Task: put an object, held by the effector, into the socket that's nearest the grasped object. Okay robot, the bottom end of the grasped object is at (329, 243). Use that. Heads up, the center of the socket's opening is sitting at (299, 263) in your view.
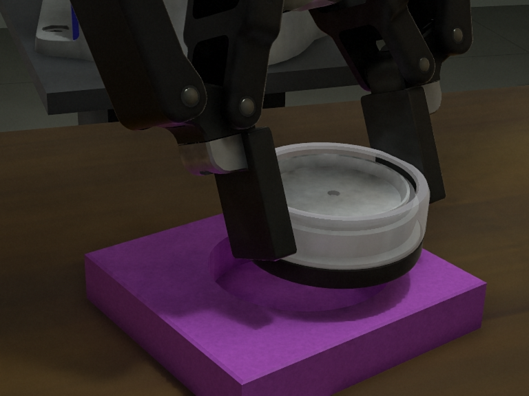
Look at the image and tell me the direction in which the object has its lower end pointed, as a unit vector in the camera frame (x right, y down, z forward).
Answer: [-0.04, 0.90, 0.44]
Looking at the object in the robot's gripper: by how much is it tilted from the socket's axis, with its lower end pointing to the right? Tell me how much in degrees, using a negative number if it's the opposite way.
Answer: -1
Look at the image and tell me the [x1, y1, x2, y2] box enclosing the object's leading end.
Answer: [239, 203, 420, 290]
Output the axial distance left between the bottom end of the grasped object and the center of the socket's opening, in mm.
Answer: 11.5 mm
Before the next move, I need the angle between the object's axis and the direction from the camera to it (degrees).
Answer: 62°
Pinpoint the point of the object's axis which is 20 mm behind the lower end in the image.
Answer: (334, 186)
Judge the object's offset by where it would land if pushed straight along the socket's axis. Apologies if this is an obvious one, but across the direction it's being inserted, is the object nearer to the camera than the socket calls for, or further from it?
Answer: nearer
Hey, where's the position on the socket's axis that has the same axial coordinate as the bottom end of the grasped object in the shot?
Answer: (300, 232)
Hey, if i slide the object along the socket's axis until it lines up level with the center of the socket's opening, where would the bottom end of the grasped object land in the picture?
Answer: (327, 274)
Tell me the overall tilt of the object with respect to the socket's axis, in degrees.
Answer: 2°
